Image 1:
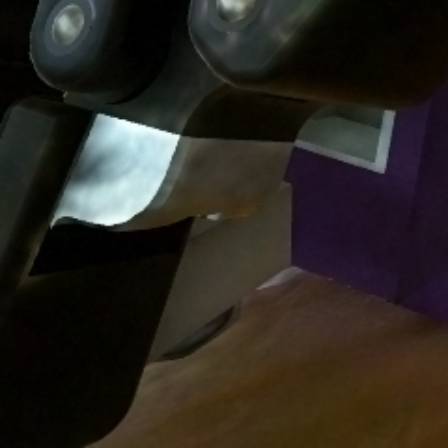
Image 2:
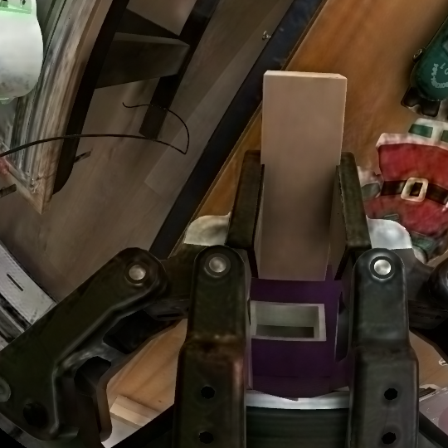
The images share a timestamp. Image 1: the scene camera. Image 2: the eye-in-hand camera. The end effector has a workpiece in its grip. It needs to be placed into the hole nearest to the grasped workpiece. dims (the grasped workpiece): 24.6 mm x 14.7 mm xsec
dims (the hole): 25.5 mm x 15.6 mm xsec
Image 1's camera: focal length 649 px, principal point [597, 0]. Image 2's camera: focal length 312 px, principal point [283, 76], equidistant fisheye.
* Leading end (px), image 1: [234, 204]
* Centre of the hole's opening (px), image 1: [326, 106]
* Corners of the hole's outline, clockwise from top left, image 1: [281, 53], [389, 81], [374, 163], [267, 130]
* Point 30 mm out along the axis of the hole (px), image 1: [187, 133]
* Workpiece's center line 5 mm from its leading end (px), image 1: [207, 218]
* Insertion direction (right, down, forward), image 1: [0.29, 0.03, 0.96]
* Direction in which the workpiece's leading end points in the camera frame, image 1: [0.33, -0.16, 0.93]
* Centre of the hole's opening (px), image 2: [286, 321]
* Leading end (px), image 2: [291, 268]
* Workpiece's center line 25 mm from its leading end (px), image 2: [295, 216]
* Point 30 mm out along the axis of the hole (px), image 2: [290, 279]
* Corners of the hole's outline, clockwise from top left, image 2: [255, 303], [318, 306], [319, 337], [251, 335]
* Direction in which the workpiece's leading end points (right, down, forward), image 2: [-0.05, 0.99, 0.10]
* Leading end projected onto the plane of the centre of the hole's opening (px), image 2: [289, 293]
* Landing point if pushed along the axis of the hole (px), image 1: [310, 179]

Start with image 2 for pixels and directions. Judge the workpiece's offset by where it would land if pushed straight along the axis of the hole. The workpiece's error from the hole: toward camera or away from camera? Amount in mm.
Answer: Away from camera, 15 mm.

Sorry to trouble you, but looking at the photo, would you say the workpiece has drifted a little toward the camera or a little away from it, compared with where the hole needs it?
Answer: away

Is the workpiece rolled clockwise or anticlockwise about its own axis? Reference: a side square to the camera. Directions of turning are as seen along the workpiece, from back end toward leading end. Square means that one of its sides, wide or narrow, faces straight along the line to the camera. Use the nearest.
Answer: Anticlockwise

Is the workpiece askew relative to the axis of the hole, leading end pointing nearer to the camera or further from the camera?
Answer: Nearer

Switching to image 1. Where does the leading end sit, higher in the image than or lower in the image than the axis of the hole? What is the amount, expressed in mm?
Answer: 13 mm lower

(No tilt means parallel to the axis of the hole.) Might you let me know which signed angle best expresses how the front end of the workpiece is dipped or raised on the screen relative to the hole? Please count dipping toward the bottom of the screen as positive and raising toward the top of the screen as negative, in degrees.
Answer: -9°
